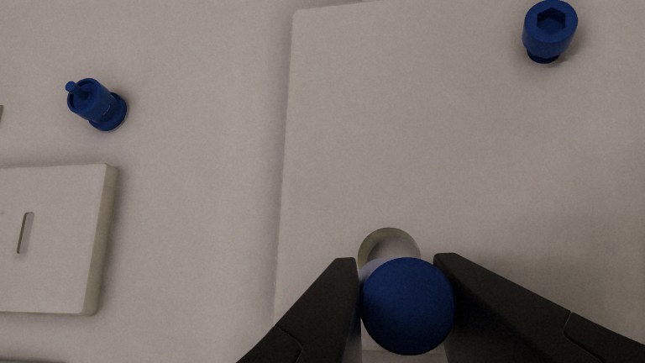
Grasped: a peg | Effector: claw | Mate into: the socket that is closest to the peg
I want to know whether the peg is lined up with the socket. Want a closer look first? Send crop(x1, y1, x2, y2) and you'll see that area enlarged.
crop(280, 163, 480, 363)
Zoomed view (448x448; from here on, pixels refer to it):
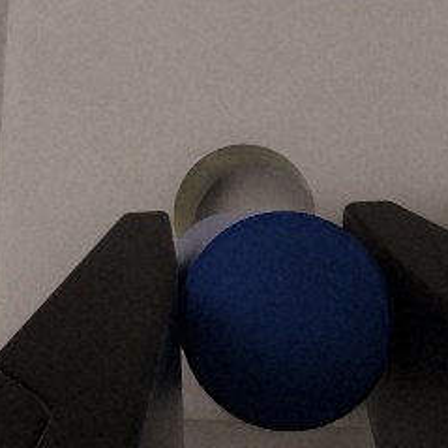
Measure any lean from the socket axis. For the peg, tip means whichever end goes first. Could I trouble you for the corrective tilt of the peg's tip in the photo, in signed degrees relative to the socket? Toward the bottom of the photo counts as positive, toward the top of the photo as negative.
+10°
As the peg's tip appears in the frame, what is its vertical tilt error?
Tip tilted up
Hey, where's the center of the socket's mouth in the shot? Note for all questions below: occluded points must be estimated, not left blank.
[243, 213]
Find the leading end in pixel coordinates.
[234, 283]
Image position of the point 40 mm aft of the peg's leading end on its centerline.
[274, 311]
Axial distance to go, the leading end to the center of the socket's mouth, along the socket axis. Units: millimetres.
Can't tell exactly from nearly end-on: roughly 0 to 9 mm. A look from the side would settle it.
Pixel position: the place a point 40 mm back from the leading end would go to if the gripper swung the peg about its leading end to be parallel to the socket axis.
[168, 229]
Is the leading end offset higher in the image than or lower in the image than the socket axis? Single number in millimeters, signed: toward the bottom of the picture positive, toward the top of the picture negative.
9.0
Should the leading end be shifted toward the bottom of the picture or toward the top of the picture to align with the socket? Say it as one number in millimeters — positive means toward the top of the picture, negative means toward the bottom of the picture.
9.0
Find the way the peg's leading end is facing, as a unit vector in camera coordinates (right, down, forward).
[0.03, 0.14, 0.99]
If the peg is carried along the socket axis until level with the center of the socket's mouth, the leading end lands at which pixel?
[241, 289]
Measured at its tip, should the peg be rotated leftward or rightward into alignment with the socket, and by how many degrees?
Rightward, 12°
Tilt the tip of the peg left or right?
Right
